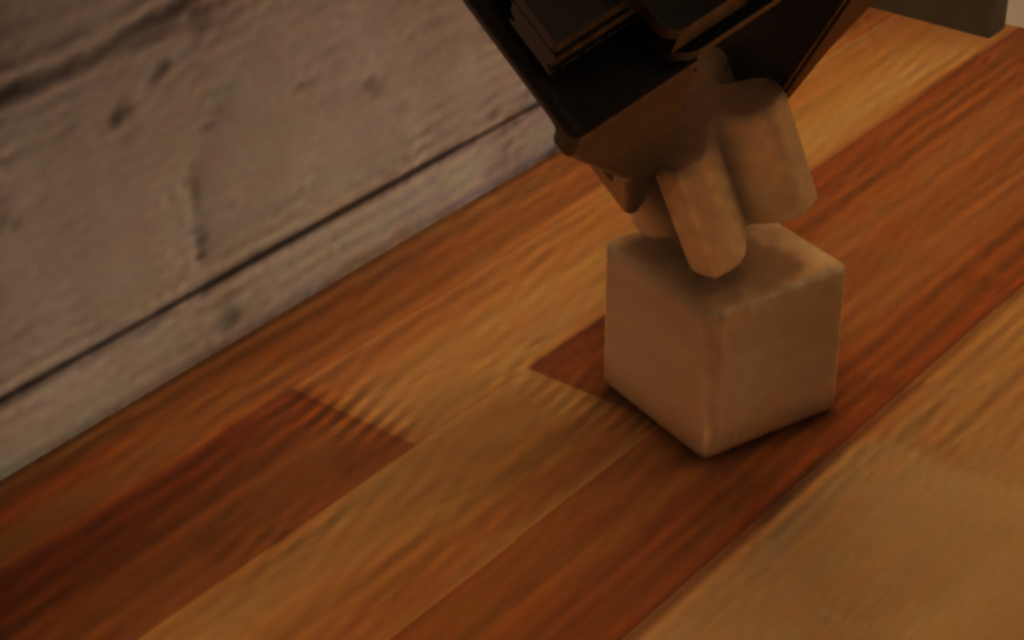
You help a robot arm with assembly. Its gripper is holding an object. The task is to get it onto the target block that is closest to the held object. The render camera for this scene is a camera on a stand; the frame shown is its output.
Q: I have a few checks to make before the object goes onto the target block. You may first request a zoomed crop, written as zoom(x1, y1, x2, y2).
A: zoom(480, 0, 970, 490)
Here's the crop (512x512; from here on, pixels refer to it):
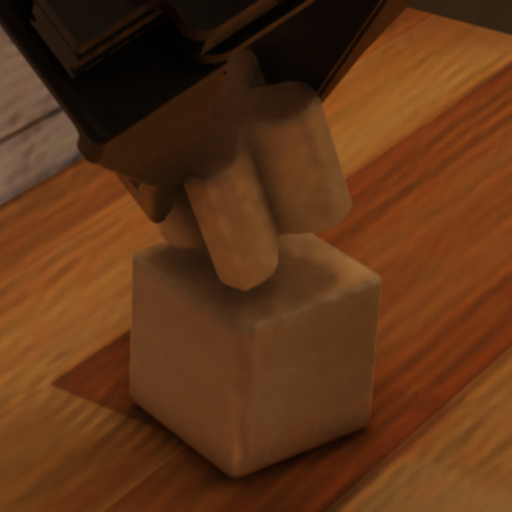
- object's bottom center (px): [256, 222]
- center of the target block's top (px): [256, 261]
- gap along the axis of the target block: 7.3 mm
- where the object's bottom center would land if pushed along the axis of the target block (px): [254, 261]
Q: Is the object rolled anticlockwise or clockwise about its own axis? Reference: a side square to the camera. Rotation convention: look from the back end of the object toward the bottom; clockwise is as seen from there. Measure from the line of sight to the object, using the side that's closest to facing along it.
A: anticlockwise
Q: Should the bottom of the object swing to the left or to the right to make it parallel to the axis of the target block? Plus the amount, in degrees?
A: left, 17°
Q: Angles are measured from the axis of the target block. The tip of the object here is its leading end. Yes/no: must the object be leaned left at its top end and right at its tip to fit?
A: no
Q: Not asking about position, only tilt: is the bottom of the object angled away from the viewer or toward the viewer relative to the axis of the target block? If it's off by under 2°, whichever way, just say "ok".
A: away
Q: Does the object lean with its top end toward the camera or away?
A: toward
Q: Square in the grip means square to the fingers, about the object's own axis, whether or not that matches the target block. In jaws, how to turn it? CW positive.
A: +3°
